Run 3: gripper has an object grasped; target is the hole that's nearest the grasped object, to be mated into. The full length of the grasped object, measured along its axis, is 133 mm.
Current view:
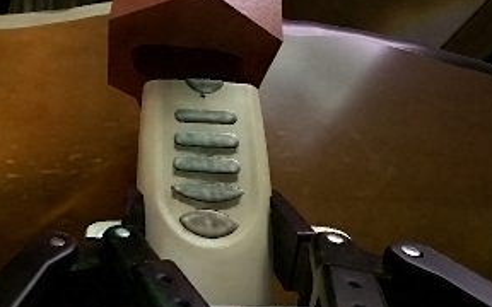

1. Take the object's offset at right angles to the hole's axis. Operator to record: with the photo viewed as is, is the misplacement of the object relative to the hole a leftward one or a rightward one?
Rightward
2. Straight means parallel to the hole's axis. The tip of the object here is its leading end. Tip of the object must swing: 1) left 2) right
2
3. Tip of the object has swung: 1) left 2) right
1
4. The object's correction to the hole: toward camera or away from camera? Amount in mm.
Away from camera, 5.2 mm.
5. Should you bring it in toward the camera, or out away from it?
Out away from it
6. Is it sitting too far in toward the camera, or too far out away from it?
Too far in toward the camera
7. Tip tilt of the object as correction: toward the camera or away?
As correction, the tip should be tilted 4° away from the camera.
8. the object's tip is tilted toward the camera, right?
yes
